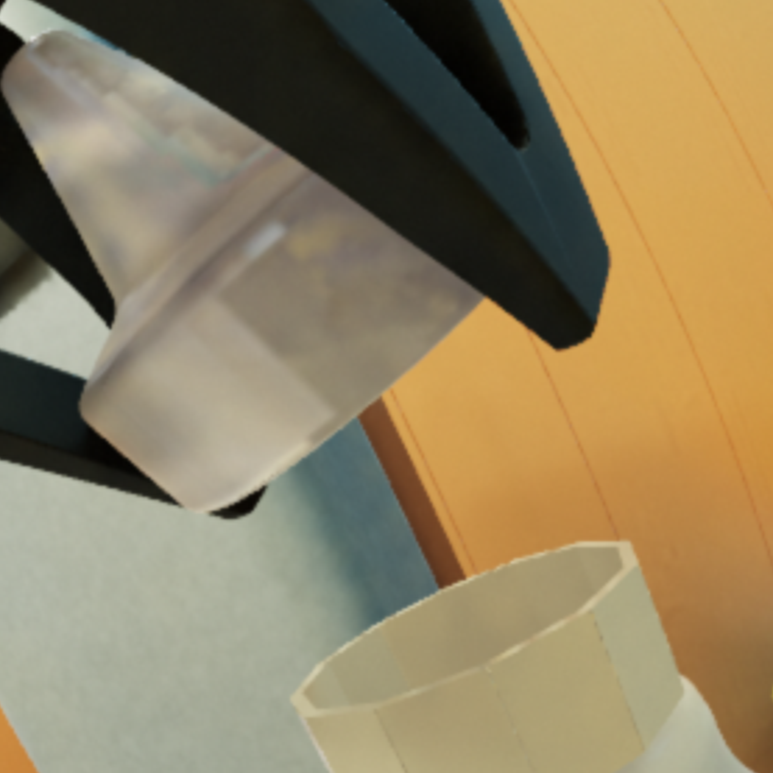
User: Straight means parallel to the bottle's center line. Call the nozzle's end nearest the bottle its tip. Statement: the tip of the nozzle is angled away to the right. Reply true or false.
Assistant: true

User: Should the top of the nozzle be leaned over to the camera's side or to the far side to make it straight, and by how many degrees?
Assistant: To the far side, 18 degrees.

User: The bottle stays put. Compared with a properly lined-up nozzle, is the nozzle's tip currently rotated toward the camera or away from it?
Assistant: The tip is rotated 18° away from the camera.

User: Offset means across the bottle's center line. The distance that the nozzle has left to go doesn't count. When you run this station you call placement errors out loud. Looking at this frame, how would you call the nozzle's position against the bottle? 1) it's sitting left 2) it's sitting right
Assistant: 2
